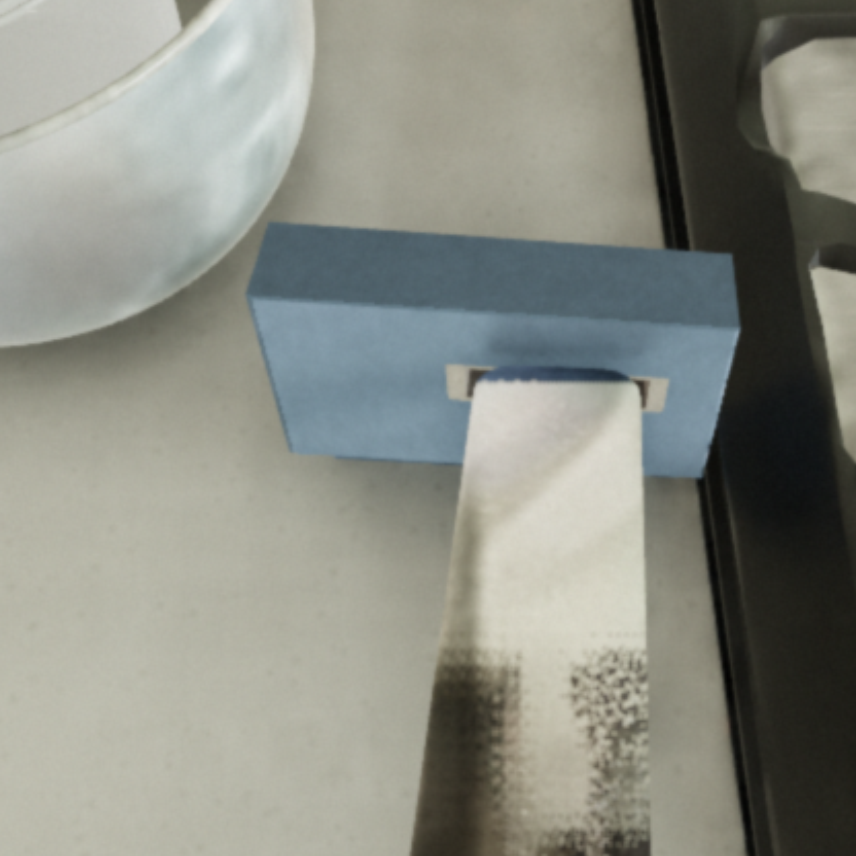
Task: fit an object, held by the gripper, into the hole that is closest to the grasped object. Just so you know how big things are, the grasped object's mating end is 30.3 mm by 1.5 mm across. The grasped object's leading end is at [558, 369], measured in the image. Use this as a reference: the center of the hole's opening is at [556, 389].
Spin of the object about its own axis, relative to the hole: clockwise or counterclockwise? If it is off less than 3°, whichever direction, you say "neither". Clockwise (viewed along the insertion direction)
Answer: neither
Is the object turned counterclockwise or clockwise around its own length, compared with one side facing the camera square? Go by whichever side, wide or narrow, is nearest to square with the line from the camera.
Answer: Counterclockwise
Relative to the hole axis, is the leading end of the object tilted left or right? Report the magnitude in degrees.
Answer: 0°
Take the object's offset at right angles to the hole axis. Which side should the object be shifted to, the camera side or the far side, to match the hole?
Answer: The far side, 7.5 mm.
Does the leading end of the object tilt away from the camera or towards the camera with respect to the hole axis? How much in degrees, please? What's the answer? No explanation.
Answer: 1° towards
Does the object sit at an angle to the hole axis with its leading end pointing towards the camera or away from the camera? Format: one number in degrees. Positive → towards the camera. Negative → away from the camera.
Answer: 1
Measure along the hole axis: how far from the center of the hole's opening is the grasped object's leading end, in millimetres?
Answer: 4.1 mm
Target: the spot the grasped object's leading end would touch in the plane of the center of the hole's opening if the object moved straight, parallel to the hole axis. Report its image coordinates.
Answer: [559, 355]
